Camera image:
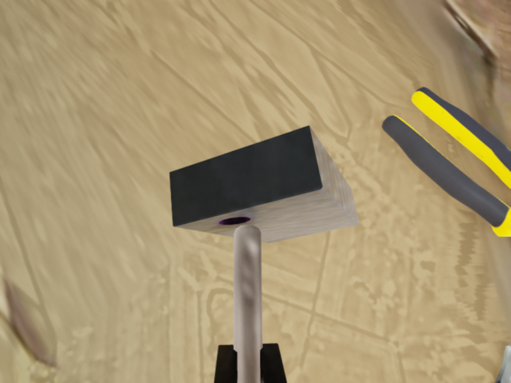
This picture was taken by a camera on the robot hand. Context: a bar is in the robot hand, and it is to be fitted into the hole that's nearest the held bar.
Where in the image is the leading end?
[247, 224]

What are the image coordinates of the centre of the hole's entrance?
[234, 221]

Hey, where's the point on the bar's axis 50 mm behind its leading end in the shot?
[248, 345]

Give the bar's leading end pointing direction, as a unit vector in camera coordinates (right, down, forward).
[-0.02, -0.98, 0.19]

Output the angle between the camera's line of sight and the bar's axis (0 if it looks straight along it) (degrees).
85°

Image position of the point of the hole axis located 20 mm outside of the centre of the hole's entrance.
[240, 267]

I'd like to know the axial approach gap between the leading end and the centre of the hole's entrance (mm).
2 mm

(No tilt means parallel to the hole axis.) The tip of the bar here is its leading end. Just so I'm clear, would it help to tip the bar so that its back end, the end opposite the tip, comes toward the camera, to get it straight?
Yes

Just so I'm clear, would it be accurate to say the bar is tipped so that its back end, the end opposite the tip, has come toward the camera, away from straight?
No

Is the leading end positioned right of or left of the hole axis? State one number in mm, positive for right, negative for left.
+5

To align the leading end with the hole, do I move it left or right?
Left

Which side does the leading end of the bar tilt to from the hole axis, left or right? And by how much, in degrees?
Right, 7°

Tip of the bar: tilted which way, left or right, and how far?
7° to the right

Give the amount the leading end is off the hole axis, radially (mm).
6 mm
